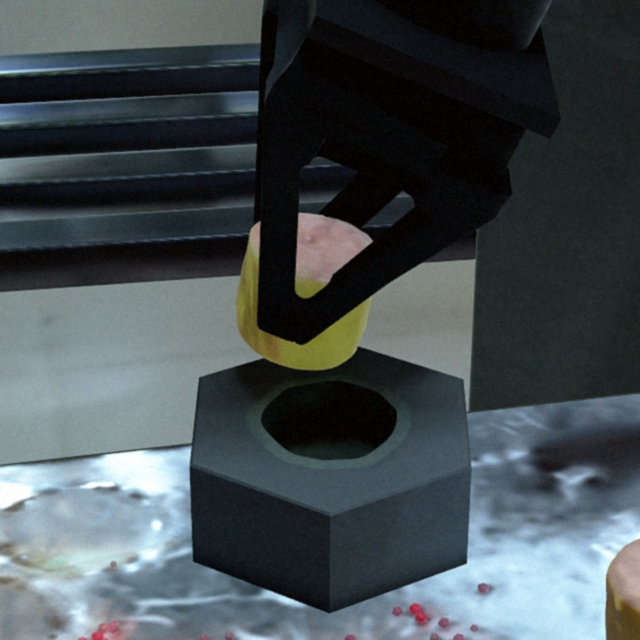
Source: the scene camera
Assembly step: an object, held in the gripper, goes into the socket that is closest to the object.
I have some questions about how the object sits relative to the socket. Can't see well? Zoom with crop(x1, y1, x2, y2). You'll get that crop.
crop(100, 170, 450, 520)
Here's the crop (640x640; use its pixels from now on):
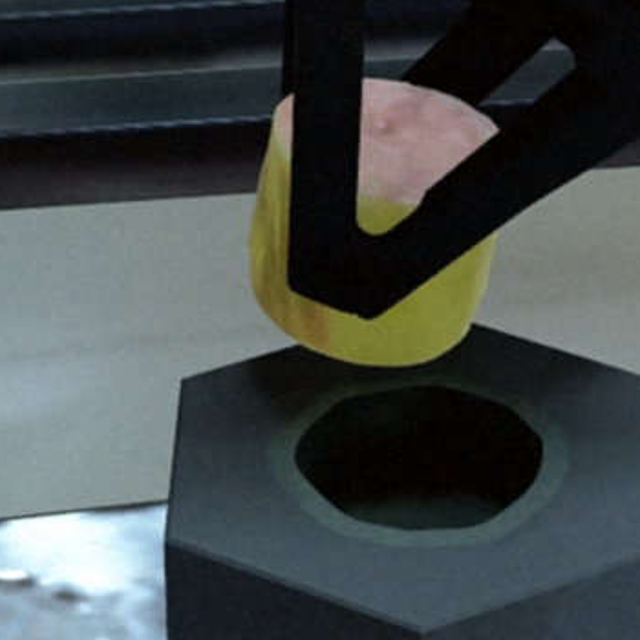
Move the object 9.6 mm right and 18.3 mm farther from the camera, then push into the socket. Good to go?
Not yet. That move goes the wrong way. Swing the object's upper end 10° left, pivoting on its bottom. Shift the object 9.6 mm right and 18.3 mm closer to the camera. Then slide it straight in.
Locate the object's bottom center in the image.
(360, 312)
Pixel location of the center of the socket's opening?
(422, 456)
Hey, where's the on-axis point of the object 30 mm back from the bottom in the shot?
(393, 147)
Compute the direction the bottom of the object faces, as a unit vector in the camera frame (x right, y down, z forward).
[-0.17, 0.85, 0.50]
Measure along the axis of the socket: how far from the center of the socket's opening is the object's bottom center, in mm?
14.7 mm
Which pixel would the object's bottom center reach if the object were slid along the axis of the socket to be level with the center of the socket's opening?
(360, 391)
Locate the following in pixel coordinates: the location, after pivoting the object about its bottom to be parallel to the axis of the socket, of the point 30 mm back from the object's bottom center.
(360, 146)
